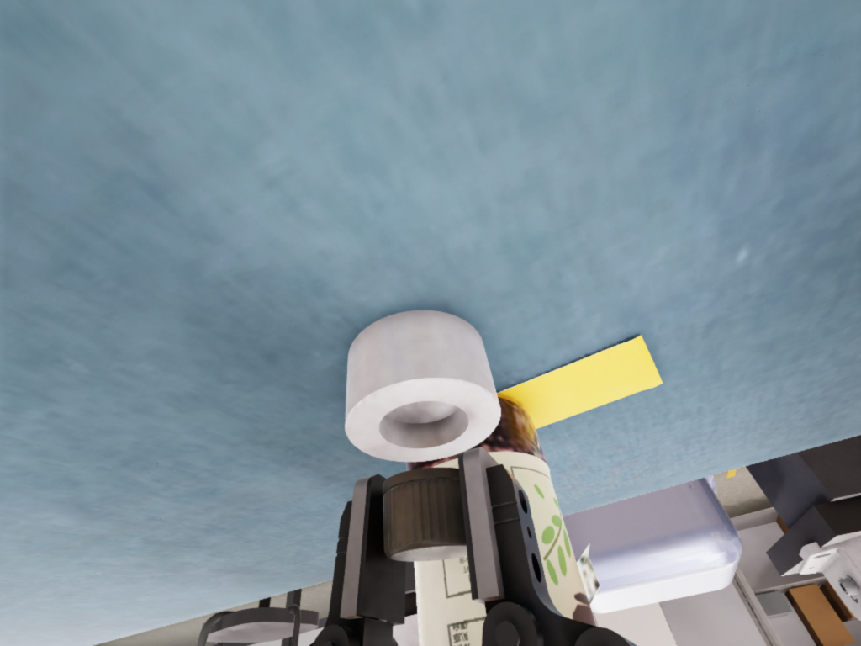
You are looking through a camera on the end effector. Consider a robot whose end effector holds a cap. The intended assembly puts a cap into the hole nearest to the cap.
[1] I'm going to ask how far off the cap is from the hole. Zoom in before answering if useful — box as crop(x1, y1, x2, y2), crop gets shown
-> crop(290, 370, 510, 590)
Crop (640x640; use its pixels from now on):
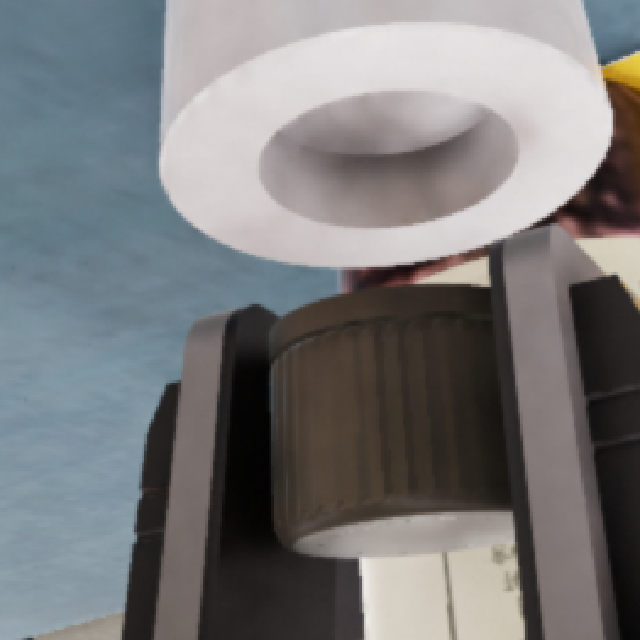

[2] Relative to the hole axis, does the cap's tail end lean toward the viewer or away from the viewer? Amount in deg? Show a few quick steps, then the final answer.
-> If it were straight, the cap would be seen about 67° from end-on
It's seen about 74° from end-on
Its tail end leans 74 - 67 = 7° away from the viewer, so its leading end points toward the viewer
Final answer: away, 7 degrees

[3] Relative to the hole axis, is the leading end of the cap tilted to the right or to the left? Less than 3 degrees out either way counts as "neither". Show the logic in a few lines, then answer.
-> Leading end at (407, 328)
10 mm back along its center line: (415, 428)
If it were straight, that would be at (418, 424)
The difference has a component of 3.1 px to the left
At about 9.64 px/mm, that's 3.1 / 9.64 = 0.3 mm
Its tail end leans asin(0.3 / 10) = 2° that way, so its leading end points to the right
Final answer: neither
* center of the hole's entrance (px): (390, 164)
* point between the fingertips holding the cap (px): (406, 359)
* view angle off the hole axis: 60 degrees
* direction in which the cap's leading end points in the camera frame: [-0.08, -0.79, 0.61]
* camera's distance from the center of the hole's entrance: 14.6 cm
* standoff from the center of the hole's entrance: 20.4 mm
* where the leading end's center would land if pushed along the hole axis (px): (389, 163)
